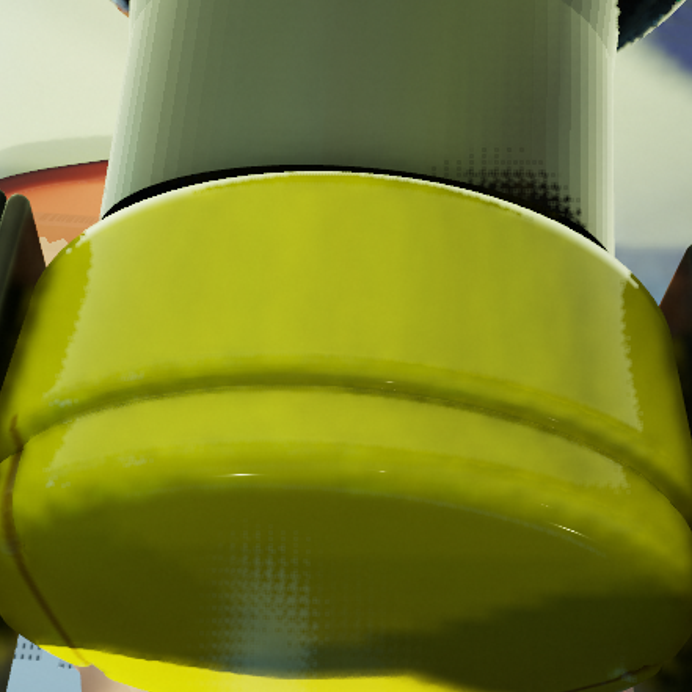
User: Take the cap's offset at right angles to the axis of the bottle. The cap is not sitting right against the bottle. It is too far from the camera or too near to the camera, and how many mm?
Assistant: Too far from the camera, by 1 mm.
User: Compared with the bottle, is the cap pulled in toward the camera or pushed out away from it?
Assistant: Pushed out
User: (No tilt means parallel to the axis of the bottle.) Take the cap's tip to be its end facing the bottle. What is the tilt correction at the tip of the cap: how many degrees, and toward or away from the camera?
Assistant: 17° toward the camera
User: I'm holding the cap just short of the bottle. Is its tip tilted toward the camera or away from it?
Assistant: Away from the camera.
